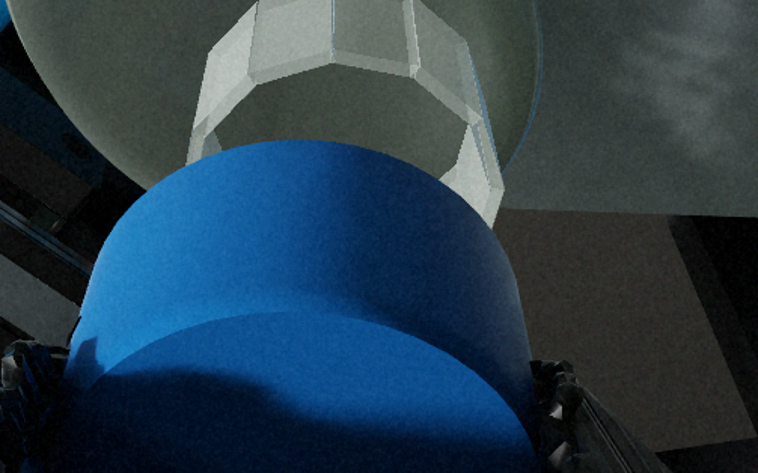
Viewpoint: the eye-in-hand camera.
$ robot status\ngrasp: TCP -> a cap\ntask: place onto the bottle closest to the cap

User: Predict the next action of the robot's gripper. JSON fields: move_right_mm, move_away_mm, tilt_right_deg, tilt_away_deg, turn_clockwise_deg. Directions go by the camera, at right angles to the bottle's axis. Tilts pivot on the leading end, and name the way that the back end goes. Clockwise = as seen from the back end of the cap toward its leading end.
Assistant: {"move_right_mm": 3.3, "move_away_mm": -1.9, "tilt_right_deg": 0, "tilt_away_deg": 0, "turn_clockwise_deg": 0}
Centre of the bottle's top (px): (341, 196)
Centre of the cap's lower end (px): (304, 329)
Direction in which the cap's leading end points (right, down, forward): [0.02, -0.47, 0.88]
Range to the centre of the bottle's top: 12.6 cm
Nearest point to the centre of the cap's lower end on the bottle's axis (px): (342, 312)
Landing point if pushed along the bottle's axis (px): (307, 212)
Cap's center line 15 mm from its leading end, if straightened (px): (299, 451)
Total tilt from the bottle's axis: 1°
